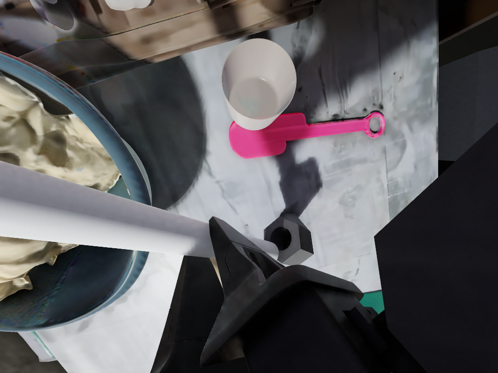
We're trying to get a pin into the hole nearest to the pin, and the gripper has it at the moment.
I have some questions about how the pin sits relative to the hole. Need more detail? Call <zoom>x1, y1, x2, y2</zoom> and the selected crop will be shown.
<zoom>210, 200, 320, 310</zoom>
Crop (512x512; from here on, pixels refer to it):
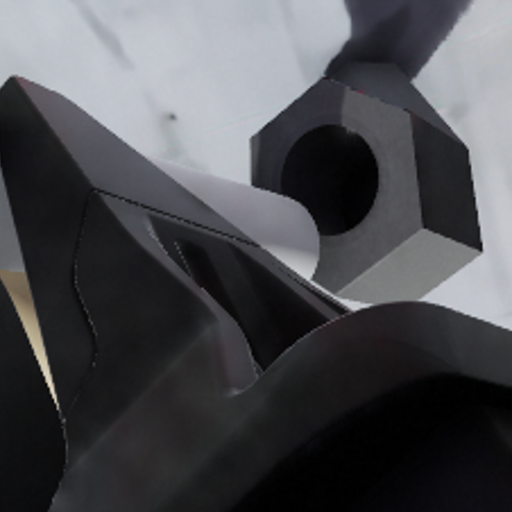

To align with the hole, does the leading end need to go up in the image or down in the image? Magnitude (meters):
up, 0.0163 m

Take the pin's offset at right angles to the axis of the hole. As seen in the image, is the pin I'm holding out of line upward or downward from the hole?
downward
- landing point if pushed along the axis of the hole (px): [284, 247]
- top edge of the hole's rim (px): [342, 125]

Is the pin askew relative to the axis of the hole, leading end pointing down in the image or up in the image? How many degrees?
up, 2°

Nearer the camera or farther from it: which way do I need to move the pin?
Nearer the camera.

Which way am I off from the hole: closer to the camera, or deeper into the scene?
Deeper into the scene.
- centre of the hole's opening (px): [328, 178]
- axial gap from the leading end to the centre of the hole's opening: 0.0032 m
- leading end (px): [277, 245]
